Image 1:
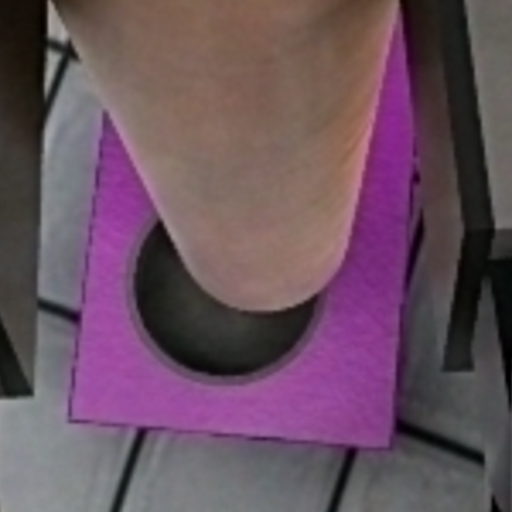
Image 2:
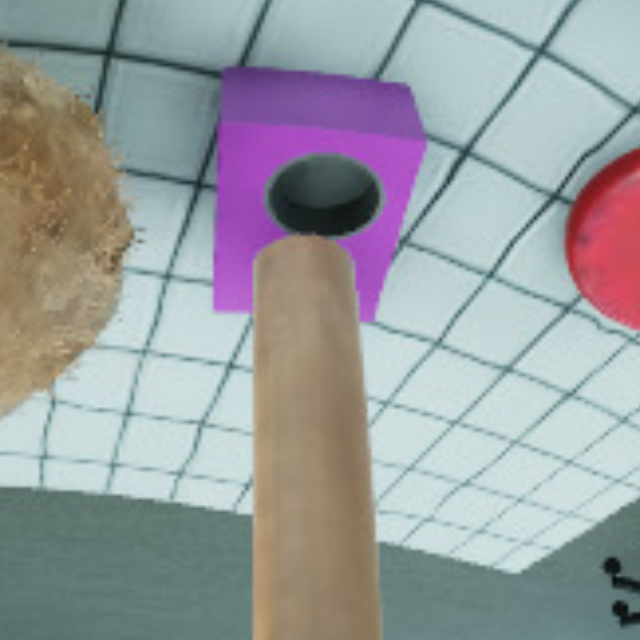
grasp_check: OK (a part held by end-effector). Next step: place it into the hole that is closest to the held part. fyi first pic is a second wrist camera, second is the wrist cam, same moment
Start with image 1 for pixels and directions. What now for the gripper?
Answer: Tilt the part's back end 3 degrees down in the image, pivoting on its leading end. Shift the part 7 mm left and 8 mm down in the image. Then guide it straight in.
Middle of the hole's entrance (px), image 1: x=226, y=281
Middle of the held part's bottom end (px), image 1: x=263, y=224
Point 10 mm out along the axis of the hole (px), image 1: x=224, y=279
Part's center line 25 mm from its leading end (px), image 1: x=260, y=201
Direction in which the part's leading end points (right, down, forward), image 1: [-0.03, 0.29, 0.96]
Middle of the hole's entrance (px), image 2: x=324, y=198
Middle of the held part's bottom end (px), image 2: x=303, y=266
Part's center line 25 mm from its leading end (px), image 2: x=306, y=330
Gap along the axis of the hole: 24 mm
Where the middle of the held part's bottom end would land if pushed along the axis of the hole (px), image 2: x=300, y=218
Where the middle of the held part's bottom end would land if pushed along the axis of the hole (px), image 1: x=265, y=234
